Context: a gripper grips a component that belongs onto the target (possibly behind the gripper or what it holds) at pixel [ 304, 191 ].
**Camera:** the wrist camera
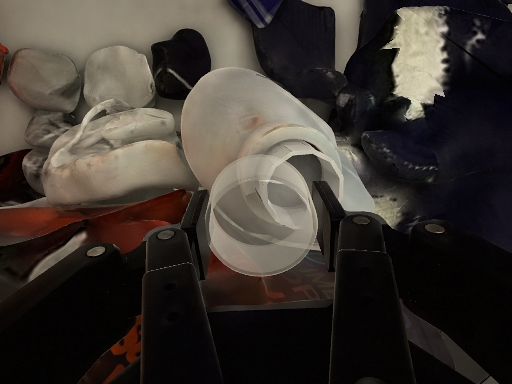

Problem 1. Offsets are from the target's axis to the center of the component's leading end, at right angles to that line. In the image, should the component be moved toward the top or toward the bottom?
Top
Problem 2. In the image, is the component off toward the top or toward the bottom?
Bottom
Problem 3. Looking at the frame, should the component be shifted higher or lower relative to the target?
Higher
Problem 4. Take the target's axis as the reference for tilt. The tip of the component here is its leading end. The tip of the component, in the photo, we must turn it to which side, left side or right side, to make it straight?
left
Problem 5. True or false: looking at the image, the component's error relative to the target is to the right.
False
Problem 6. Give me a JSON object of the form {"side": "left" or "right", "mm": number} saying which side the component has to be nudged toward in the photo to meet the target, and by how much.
{"side": "right", "mm": 21.8}
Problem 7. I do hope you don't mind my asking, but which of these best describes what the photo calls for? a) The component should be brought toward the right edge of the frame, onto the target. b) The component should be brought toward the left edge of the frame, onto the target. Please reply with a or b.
a
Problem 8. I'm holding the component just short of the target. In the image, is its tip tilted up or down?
Up
